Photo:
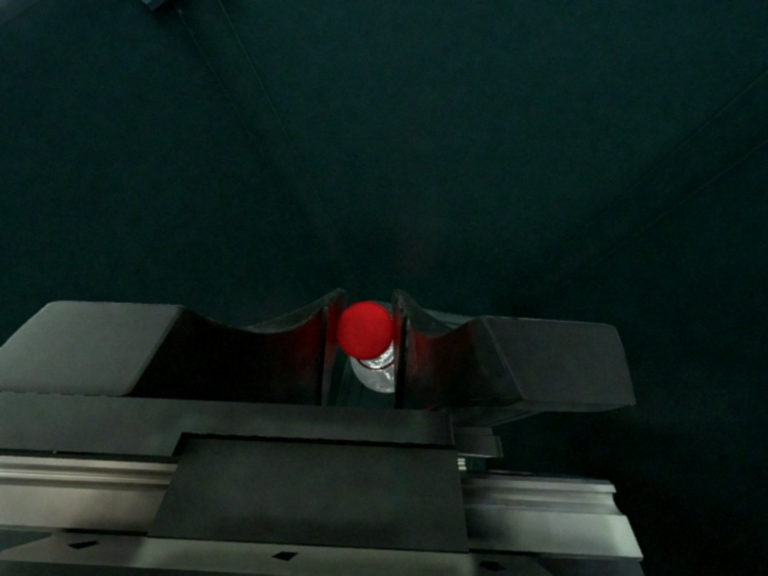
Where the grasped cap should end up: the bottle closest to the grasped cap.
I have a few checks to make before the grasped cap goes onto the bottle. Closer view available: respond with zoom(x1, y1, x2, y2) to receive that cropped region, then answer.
zoom(300, 270, 420, 390)
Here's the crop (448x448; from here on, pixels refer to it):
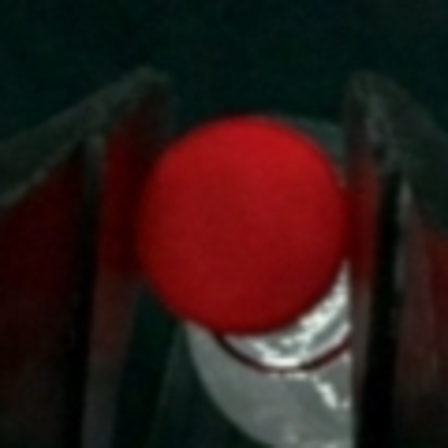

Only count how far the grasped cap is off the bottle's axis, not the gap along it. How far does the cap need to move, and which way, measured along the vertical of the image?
5 mm toward the bottom

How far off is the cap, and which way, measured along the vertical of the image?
5 mm toward the top

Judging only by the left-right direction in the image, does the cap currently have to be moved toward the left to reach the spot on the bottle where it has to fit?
No

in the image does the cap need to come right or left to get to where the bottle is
right

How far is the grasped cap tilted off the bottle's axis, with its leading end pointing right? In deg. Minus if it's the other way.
-6

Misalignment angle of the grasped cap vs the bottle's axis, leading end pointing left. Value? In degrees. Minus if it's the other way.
6
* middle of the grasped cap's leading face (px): (249, 233)
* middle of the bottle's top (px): (273, 267)
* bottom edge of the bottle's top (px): (272, 350)
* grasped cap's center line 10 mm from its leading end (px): (243, 225)
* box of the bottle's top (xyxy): [197, 191, 351, 349]
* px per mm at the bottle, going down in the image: 6.4

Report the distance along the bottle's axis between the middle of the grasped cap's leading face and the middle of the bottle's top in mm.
Can't tell exactly when looking along the axis: probably 0 to 15 mm. A look from the side would help.
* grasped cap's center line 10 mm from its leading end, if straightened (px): (237, 220)
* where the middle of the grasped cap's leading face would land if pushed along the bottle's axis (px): (252, 237)
